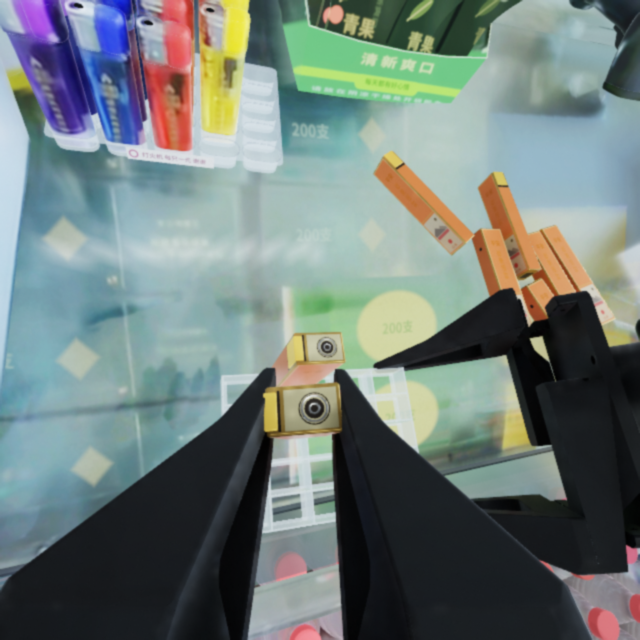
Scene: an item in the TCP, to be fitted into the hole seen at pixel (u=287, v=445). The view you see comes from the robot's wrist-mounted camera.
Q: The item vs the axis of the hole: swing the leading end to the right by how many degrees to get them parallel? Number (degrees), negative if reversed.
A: -14
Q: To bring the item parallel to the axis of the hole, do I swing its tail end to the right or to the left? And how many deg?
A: right, 14°
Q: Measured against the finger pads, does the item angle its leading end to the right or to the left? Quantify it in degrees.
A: 0°
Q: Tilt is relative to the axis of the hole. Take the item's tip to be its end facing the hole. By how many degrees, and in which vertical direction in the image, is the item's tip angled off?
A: 4° up
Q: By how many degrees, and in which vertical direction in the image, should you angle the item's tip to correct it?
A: 4° down
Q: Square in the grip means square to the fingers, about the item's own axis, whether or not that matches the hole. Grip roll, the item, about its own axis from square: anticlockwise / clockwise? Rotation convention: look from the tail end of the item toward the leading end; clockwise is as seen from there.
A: anticlockwise
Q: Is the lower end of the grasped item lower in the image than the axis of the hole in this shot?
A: no
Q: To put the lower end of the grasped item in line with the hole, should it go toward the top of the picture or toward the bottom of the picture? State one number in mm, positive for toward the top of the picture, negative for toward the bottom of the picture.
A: -7
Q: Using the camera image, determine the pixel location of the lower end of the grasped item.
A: [305, 424]
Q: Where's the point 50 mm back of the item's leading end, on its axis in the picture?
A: [304, 417]
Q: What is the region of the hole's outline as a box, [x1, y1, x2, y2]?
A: [267, 429, 307, 462]
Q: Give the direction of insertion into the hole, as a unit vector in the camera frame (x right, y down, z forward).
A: [-0.27, 0.35, 0.90]
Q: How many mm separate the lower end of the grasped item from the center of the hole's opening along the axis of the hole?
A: Can't tell exactly from nearly end-on: roughly 7 to 28 mm. A side view would help.
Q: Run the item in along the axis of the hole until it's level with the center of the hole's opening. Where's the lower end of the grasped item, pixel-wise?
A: [293, 429]
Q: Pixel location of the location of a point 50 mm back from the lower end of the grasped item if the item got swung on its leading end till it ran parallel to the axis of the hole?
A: [343, 406]
